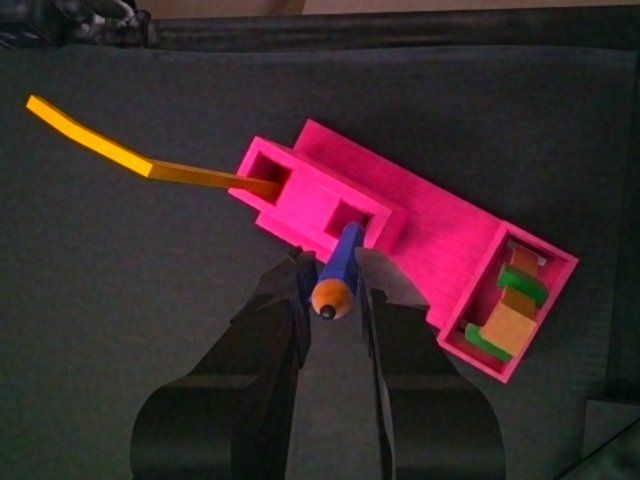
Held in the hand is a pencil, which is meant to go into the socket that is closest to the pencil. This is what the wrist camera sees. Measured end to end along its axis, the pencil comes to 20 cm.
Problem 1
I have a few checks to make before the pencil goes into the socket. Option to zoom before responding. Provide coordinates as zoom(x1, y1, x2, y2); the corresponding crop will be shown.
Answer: zoom(270, 160, 410, 300)
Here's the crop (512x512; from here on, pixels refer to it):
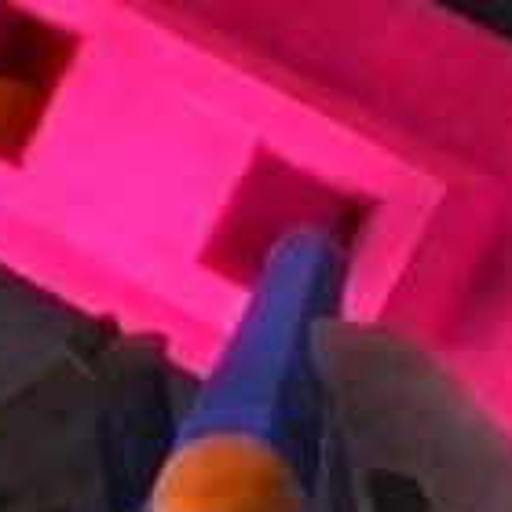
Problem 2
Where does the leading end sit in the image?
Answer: (308, 261)
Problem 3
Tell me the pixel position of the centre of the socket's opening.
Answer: (287, 232)
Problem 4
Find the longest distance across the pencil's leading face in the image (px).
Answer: 76
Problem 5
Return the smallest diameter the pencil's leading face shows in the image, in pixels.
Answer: 75
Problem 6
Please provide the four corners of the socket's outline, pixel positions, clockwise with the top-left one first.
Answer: (260, 137), (382, 203), (315, 327), (195, 260)
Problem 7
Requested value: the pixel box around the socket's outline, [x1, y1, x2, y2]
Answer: [195, 137, 382, 327]
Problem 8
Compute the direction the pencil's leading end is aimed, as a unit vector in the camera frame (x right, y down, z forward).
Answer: [0.08, -0.10, 0.99]
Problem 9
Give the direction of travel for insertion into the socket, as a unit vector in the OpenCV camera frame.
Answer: [0.24, -0.03, 0.97]
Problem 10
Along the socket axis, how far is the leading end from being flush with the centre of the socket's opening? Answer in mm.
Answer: Can't tell exactly when looking along the axis: about 0 to 24 mm. A side view would help.
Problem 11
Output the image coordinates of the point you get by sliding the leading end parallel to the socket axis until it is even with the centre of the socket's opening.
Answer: (315, 260)
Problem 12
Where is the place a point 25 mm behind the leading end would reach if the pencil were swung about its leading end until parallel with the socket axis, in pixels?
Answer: (271, 263)
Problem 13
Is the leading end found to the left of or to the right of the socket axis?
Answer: right
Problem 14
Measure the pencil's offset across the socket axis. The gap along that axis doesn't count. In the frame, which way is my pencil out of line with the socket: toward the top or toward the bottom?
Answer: bottom
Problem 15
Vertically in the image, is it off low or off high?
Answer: Low
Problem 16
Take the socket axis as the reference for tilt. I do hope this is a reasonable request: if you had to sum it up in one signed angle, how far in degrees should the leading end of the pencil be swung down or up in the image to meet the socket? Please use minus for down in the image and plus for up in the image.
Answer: -4°
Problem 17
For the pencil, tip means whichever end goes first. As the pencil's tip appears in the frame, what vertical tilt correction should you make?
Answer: Tip tilted down
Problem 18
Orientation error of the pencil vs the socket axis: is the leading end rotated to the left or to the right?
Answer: left
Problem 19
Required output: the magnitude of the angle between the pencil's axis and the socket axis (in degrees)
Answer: 10
